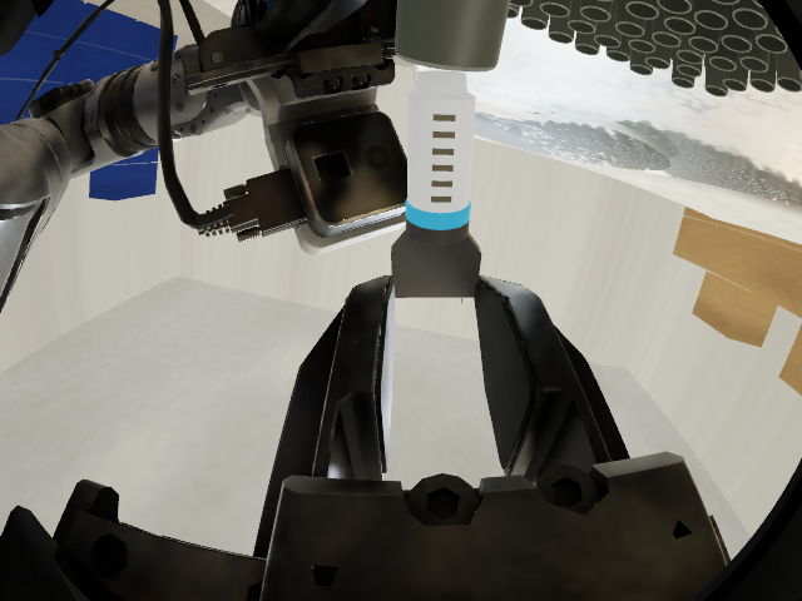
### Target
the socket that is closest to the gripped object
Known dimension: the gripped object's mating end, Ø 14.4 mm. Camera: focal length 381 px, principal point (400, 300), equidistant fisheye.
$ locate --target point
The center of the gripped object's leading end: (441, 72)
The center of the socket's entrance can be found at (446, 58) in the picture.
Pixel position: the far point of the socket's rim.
(446, 50)
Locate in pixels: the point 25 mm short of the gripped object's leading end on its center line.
(439, 180)
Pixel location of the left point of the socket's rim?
(400, 53)
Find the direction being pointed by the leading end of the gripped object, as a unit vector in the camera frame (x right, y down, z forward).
[-0.01, -0.78, -0.63]
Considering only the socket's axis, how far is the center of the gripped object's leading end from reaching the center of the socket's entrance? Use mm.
3.2 mm
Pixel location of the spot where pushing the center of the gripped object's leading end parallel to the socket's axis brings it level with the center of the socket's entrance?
(443, 58)
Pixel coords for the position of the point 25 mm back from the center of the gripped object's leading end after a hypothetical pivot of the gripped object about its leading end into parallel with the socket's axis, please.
(429, 171)
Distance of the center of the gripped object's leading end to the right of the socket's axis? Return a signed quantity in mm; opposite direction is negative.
-0.5
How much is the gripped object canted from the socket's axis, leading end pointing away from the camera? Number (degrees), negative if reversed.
10.1
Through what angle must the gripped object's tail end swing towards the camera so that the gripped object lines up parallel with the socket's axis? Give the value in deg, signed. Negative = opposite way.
-10.1
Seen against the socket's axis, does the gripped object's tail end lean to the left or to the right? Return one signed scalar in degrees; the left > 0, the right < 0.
-5.4
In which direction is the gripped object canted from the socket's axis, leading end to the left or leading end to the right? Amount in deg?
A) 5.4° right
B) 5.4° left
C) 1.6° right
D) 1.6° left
B
